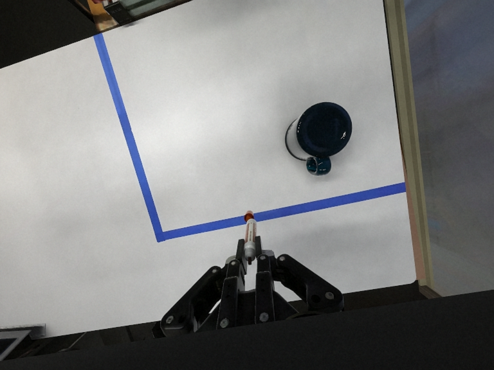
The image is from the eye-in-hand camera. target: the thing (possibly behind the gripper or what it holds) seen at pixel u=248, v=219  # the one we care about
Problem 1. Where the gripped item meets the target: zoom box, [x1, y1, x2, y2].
[190, 180, 290, 280]
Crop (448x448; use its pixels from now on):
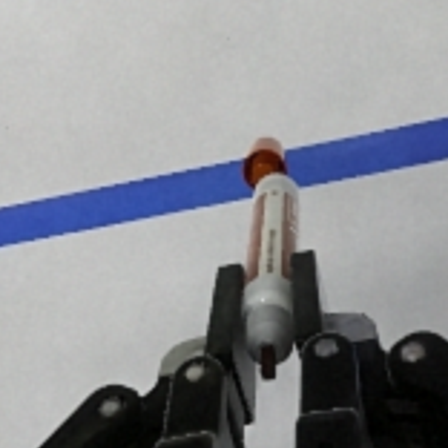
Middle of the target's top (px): (263, 175)
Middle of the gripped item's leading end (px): (276, 194)
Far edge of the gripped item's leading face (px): (274, 216)
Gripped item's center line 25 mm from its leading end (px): (275, 221)
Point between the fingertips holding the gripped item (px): (273, 287)
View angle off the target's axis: 20°
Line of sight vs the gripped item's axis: 21°
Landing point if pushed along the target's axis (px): (277, 192)

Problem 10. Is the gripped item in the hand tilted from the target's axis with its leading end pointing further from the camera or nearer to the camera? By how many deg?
0°

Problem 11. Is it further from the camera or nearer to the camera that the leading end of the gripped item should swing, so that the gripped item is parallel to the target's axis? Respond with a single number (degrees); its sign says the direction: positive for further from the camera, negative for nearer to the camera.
0

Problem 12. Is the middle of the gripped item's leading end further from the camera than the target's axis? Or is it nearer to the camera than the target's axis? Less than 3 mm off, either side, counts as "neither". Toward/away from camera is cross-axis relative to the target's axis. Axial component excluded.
Further

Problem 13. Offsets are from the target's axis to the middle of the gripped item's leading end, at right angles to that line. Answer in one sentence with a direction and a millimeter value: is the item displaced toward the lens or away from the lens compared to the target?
It is displaced 6.0 mm away from the lens.

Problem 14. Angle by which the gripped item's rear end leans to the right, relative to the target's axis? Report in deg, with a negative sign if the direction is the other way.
1

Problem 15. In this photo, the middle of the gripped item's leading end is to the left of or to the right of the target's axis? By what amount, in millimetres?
Right, 6.0 mm

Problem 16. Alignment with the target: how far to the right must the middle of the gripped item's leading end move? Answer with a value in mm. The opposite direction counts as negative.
-6.0
